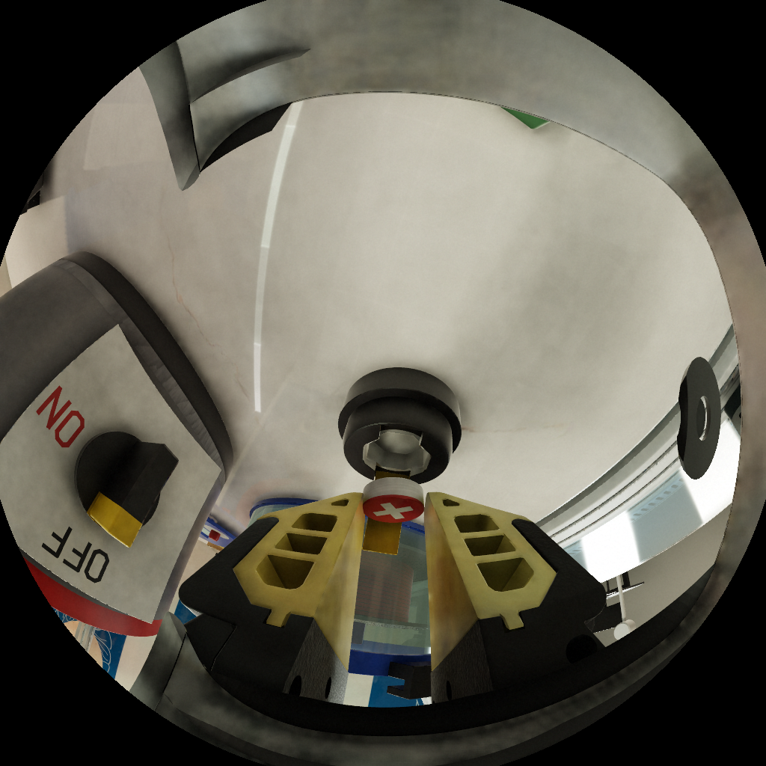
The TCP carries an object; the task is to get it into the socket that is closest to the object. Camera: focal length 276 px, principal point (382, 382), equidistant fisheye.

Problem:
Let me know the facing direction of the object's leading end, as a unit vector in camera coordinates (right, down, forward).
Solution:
[0.03, -0.62, 0.78]
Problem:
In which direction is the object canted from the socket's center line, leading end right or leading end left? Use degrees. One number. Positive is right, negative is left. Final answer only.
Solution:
-6
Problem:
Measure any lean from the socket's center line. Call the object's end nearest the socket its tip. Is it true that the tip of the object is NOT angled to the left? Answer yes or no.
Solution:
no
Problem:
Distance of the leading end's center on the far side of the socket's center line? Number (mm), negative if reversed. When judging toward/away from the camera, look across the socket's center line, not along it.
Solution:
4.9
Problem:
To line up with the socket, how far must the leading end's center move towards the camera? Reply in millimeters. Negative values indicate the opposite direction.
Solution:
4.9
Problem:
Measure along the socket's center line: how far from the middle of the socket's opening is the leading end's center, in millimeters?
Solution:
12.9 mm
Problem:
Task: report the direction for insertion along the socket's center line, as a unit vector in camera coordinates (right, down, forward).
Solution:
[0.14, -0.61, 0.78]
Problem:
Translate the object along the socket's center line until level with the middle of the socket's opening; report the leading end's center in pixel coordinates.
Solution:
(396, 464)
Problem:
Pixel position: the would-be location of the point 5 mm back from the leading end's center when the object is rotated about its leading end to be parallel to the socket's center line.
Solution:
(391, 503)
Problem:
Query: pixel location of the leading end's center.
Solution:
(393, 492)
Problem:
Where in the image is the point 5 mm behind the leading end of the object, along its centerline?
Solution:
(393, 504)
